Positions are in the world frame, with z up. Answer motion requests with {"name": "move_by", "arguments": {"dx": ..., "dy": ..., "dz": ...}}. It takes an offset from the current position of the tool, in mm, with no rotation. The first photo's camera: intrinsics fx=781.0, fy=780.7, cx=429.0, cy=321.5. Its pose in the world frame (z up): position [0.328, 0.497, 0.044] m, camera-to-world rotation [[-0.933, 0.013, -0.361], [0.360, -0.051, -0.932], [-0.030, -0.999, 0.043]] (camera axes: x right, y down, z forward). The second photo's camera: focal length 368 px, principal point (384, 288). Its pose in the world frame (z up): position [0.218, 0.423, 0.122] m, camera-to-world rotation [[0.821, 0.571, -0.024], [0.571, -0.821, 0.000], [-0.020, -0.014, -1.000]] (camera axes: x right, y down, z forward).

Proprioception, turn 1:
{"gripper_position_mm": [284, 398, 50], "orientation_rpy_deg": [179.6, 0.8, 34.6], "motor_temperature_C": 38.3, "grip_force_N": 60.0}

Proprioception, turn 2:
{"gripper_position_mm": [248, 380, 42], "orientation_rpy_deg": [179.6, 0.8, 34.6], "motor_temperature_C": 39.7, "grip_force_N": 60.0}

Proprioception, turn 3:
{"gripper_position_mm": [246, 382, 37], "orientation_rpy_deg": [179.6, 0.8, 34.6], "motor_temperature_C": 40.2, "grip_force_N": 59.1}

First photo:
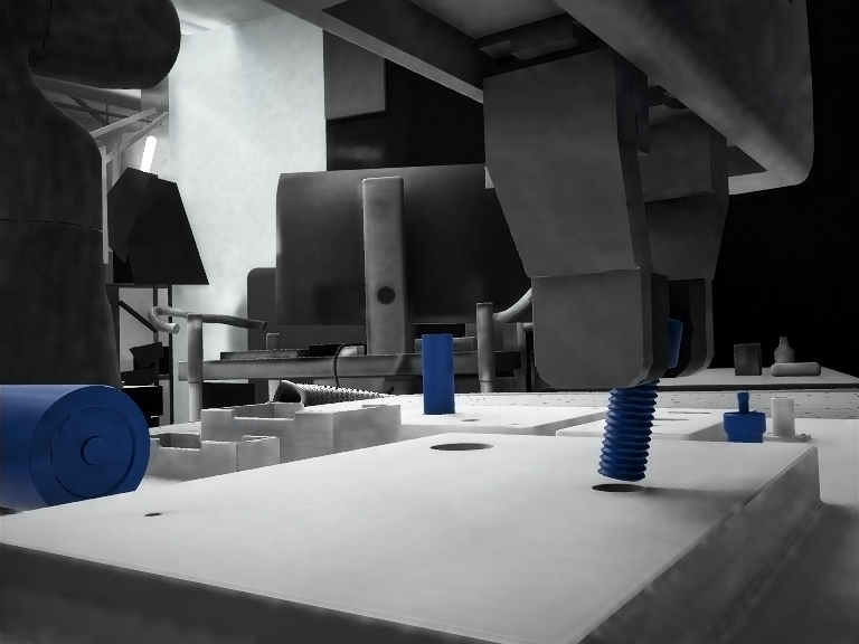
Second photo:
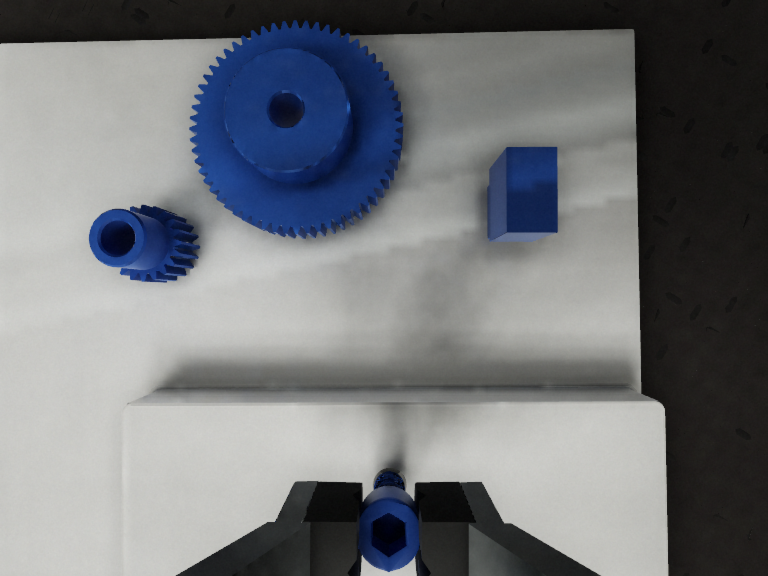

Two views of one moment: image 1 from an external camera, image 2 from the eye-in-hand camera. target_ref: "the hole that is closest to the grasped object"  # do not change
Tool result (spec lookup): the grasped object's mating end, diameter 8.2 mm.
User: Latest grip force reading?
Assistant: 59.1 N

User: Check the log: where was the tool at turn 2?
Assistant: [248, 380, 42]

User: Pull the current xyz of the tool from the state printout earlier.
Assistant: [246, 382, 37]
